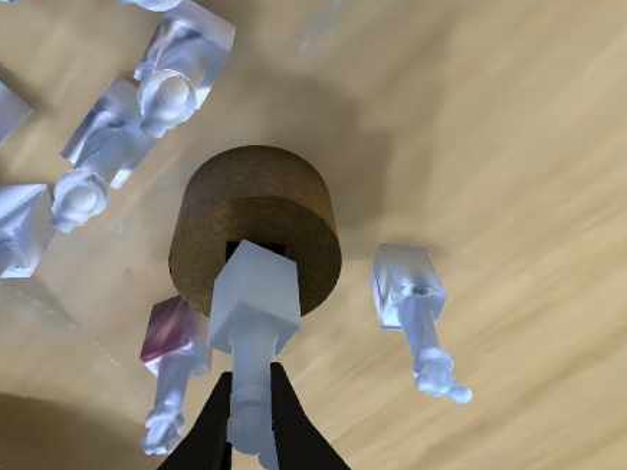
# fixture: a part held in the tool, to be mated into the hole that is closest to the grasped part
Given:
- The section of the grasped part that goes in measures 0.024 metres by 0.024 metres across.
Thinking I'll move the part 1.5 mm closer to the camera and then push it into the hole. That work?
No. Roll the part 25 degrees counterclockwise, as seen from its tail end. Then make that move, and push it straight in.

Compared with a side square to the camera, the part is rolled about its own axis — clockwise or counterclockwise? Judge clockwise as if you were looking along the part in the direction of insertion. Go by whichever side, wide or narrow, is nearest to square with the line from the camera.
Clockwise

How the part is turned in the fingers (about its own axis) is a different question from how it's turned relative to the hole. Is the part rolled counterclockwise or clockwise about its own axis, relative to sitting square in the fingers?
Clockwise
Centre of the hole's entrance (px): (256, 267)
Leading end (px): (255, 271)
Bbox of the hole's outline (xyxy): [222, 240, 290, 292]
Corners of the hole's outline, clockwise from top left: (226, 240), (290, 244), (283, 292), (222, 289)
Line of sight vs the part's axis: 41 degrees
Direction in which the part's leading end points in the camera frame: [-0.05, -0.46, 0.89]
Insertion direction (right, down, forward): [-0.05, -0.47, 0.88]
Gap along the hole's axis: 0.5 mm
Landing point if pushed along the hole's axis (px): (255, 270)
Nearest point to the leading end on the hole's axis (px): (256, 268)
